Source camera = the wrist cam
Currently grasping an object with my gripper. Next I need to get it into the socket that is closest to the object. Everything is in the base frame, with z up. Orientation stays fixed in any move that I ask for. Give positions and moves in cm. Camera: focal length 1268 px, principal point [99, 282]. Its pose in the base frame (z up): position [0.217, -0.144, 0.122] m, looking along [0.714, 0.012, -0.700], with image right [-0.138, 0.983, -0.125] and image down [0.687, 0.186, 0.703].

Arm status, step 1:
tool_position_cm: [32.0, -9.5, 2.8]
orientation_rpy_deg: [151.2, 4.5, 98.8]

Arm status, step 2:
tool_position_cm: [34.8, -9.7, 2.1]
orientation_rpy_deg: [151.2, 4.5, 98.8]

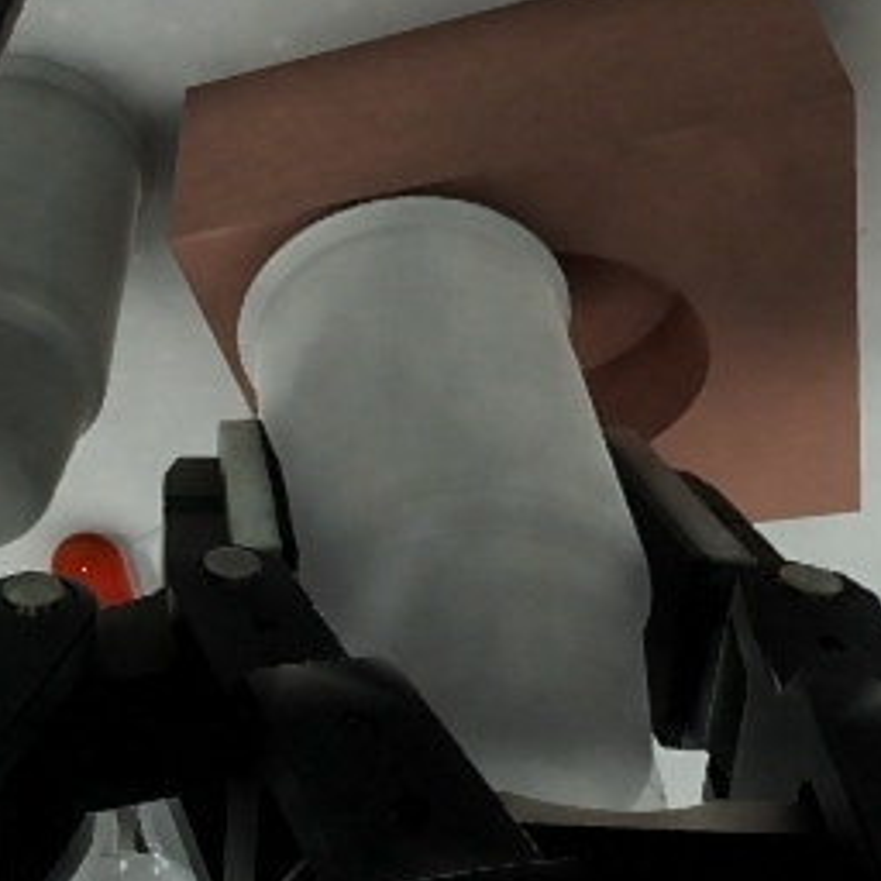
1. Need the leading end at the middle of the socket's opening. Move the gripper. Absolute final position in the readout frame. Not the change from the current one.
[35.7, -7.5, 1.7]
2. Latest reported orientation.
[151.2, 4.5, 98.8]
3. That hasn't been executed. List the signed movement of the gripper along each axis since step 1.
[2.8, -0.2, -0.7]
